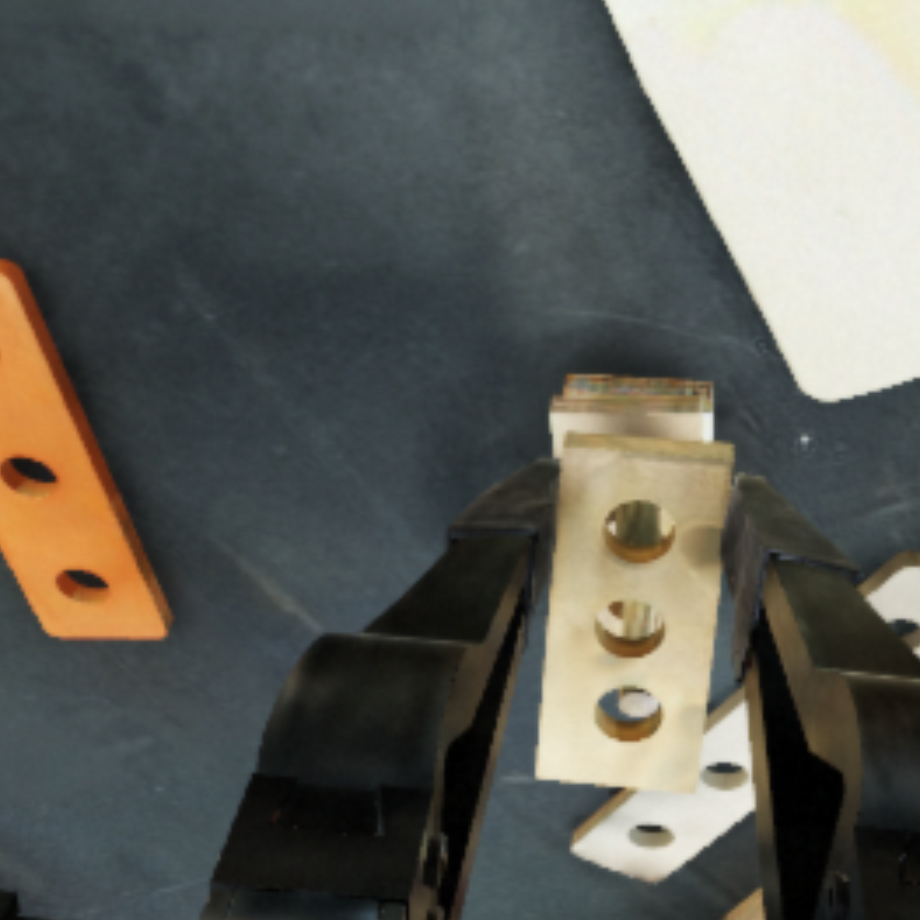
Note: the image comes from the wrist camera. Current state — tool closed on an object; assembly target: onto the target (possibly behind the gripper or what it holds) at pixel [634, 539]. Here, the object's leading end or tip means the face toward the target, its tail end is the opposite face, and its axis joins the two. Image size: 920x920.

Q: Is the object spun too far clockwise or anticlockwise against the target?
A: clockwise

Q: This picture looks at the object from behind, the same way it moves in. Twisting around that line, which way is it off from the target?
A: Clockwise.

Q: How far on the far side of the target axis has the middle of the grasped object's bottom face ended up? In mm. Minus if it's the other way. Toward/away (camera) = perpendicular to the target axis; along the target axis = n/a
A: -14

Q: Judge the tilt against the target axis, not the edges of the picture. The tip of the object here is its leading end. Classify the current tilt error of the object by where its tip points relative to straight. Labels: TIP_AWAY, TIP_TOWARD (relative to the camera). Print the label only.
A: TIP_AWAY

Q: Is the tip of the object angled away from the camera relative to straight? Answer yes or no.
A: yes

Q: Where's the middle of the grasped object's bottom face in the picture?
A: [630, 611]

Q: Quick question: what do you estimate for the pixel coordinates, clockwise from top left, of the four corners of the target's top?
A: [547, 413], [703, 413], [708, 646], [575, 645]

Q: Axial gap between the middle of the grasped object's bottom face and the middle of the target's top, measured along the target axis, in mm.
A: 29 mm

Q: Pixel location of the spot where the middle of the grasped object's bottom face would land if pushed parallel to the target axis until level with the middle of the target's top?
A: [638, 491]

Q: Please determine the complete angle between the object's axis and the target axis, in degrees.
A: 14.7
